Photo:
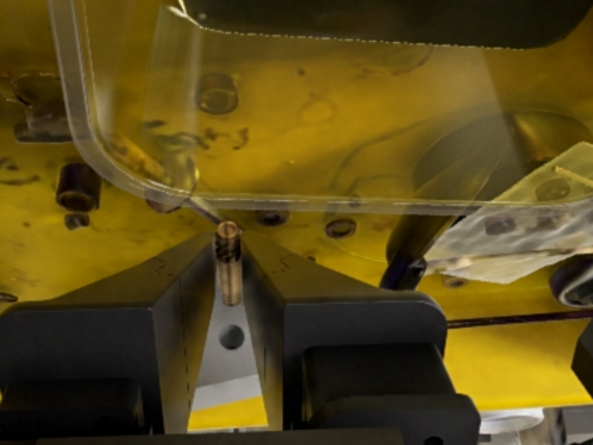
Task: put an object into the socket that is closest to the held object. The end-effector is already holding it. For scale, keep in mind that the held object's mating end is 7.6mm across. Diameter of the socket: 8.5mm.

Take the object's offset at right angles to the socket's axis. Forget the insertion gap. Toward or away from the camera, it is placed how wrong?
Too far away from the camera

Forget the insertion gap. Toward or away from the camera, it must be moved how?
Toward the camera

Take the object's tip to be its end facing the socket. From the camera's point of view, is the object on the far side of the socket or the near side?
The far side

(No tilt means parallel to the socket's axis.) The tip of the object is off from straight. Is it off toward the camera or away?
toward

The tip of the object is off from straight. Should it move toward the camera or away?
away

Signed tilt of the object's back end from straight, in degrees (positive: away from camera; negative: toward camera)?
+11°

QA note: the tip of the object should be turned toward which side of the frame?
Left

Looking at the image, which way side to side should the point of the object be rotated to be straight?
Left
